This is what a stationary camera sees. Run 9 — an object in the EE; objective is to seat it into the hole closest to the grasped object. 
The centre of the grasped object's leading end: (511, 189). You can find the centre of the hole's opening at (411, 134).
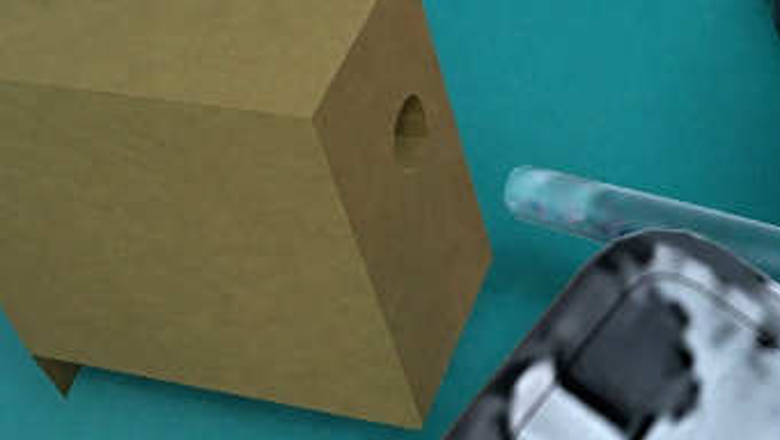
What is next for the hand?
Tilt the object's back end 7° toward the top of the picture and 3° nearer to the camera, pivoting on its leading end. Move the object 0.43 cm toward the top of the picture and 0.87 cm nearer to the camera. Then guide it straight in.
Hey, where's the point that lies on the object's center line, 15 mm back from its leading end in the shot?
(648, 226)
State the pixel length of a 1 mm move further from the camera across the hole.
3.9
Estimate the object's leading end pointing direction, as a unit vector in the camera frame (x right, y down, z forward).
[-0.93, -0.21, 0.31]
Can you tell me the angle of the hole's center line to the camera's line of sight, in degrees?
67
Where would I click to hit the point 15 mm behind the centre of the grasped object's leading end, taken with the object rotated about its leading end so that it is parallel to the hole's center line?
(650, 208)
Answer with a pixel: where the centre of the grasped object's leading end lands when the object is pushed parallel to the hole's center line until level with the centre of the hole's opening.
(438, 179)
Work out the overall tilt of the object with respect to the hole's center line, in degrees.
7
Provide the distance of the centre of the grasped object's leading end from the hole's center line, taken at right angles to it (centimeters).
0.97
